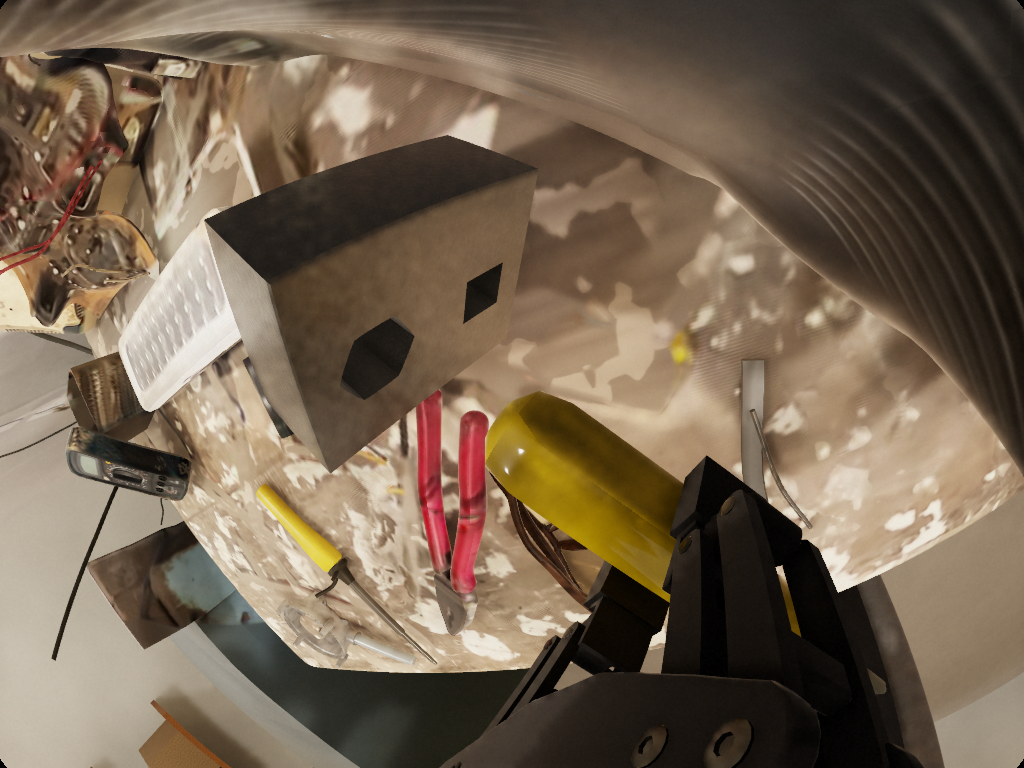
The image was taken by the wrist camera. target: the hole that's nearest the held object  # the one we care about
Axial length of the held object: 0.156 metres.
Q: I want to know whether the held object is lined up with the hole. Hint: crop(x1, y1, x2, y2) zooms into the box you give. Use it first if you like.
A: crop(150, 80, 680, 610)
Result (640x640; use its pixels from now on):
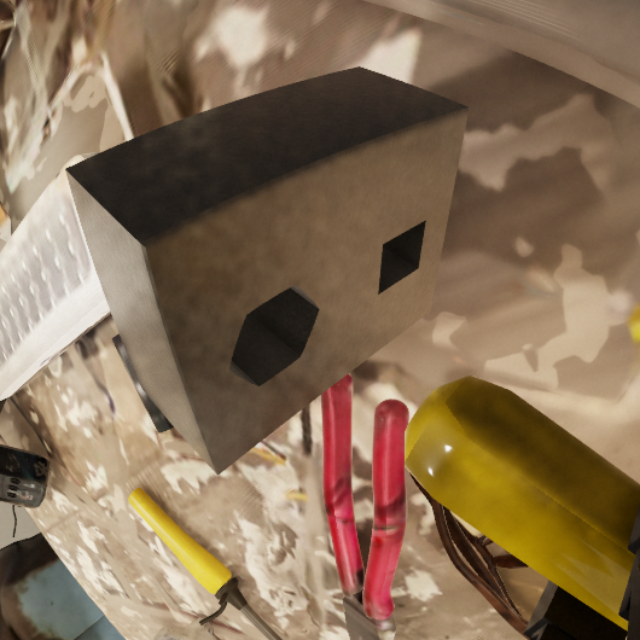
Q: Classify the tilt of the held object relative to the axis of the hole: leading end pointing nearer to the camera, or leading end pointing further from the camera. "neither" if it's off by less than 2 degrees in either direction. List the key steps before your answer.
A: If it were straight, the held object would be seen about 73° from end-on
It's seen about 81° from end-on
Its tail end leans 81 - 73 = 8° further from the camera, so its leading end points nearer to the camera
Final answer: Nearer
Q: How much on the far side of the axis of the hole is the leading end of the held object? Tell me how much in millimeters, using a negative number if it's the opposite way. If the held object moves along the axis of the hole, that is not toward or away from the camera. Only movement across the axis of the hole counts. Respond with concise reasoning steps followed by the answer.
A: Leading end at [423, 410], hole at [276, 337]
Gap along the axis ≈ 41.5 mm
Pushed straight in, it lands at [282, 302]
Its miss has a component of 16.7 px nearer to the camera
Scale that way ≈ 2.51 px/mm
Offset = 16.7 / 2.51 = 6.7 mm
Final answer: -6.7
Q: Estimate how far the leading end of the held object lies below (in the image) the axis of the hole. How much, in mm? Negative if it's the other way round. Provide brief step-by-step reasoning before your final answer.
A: Leading end at [423, 410], hole at [276, 337]
Gap along the axis ≈ 41.5 mm
Pushed straight in, it lands at [282, 302]
Its miss has a component of 31.2 px toward the top of the picture
Scale that way ≈ 4.34 px/mm
Offset = 31.2 / 4.34 = 7.2 mm
Final answer: -7.2
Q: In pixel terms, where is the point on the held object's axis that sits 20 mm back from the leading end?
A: [507, 472]
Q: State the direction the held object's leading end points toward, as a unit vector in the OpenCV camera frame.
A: [-0.80, -0.57, 0.18]
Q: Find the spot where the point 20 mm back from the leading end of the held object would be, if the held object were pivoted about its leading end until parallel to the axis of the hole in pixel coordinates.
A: [506, 472]
